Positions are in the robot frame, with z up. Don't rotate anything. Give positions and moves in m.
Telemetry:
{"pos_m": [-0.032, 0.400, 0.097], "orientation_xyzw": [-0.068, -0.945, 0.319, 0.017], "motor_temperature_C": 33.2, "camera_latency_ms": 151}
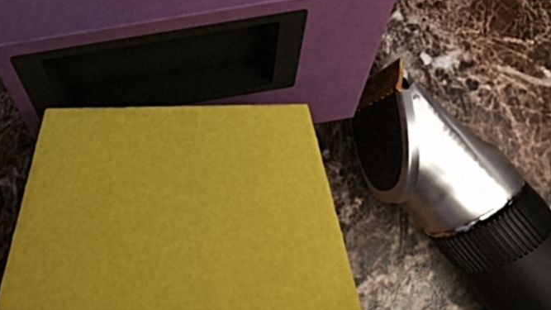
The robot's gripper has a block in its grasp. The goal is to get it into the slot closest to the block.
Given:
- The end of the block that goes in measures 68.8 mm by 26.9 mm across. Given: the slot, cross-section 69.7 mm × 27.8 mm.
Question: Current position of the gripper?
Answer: [-0.032, 0.400, 0.097]

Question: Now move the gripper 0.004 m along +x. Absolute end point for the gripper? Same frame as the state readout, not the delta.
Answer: [-0.028, 0.400, 0.097]
